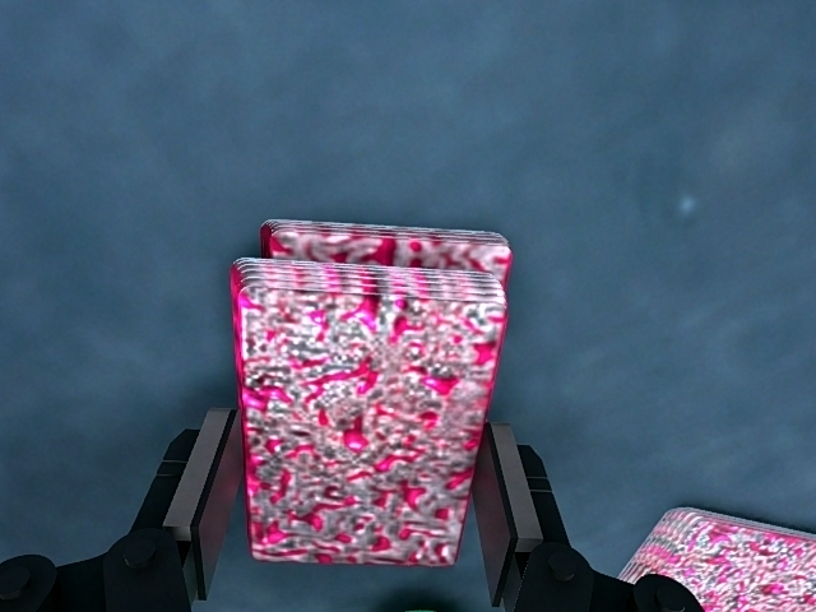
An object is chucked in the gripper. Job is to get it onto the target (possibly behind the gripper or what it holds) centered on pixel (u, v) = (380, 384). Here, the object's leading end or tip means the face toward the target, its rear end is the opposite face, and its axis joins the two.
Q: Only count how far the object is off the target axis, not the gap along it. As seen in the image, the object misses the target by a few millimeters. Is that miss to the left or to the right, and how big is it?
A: To the left, 5 mm
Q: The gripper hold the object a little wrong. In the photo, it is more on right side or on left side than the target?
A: Left side
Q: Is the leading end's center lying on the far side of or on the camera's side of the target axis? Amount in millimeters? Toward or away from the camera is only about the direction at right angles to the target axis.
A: Far side, 1 mm
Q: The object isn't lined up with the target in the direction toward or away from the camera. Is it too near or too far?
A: Too far
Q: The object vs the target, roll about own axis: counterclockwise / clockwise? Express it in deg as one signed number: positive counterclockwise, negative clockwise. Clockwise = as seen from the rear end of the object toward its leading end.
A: 0
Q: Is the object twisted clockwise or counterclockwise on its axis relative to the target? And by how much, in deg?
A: 0 degrees
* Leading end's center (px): (359, 422)
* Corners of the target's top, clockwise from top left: (266, 226), (515, 242), (464, 502), (274, 496)
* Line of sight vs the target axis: 37 degrees
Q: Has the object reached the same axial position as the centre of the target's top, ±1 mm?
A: No
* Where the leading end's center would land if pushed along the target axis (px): (361, 387)
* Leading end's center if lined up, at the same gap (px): (380, 419)
